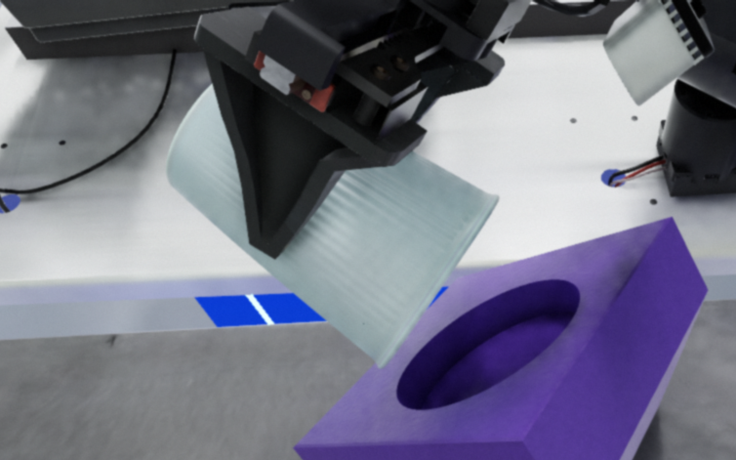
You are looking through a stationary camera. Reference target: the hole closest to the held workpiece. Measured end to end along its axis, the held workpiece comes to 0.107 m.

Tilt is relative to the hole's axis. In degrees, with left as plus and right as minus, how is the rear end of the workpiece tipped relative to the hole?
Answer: +23°

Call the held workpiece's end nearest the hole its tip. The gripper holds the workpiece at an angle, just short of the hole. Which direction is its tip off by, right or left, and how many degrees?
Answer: Right, 23 degrees

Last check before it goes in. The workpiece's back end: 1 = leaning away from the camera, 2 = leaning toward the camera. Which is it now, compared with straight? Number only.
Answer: 1

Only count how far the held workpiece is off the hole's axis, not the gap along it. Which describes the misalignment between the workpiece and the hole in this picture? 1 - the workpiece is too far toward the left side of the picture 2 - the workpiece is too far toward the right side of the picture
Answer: 1

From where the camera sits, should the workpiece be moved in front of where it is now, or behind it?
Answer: behind
